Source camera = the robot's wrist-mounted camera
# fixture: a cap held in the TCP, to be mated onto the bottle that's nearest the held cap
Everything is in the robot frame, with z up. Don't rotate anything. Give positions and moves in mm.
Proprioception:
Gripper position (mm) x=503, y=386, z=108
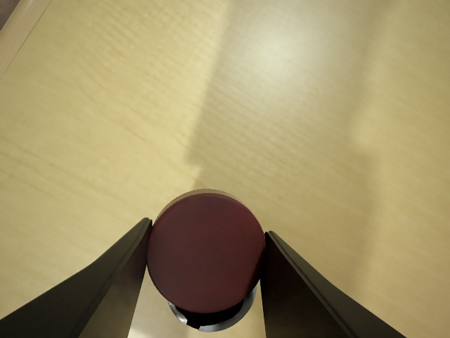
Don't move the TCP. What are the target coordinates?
x=503, y=386, z=108
